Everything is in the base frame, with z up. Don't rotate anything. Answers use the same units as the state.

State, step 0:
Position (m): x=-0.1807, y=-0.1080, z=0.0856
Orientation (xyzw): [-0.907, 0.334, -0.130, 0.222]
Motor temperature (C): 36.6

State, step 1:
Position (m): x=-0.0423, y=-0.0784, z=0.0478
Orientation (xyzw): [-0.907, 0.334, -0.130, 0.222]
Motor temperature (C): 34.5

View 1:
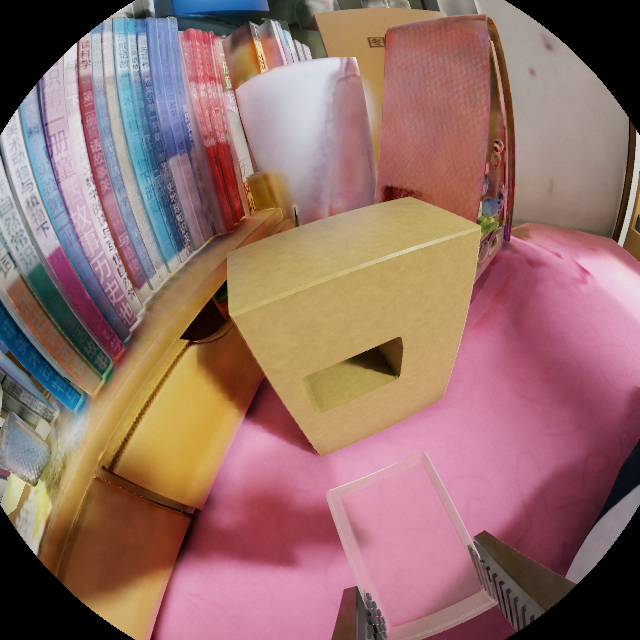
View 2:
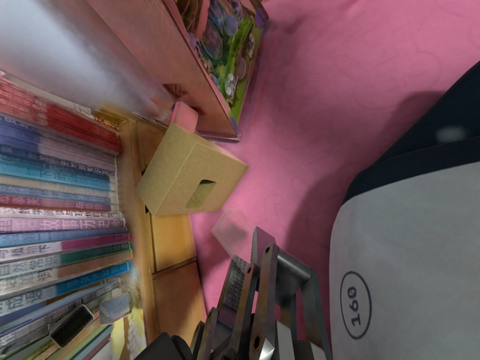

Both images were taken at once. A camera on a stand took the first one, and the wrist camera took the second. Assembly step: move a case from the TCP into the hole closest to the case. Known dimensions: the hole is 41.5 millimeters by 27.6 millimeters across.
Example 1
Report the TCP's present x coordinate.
-0.0423
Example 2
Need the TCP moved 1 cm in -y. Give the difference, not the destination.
x=0.0000, y=-0.0100, z=0.0000
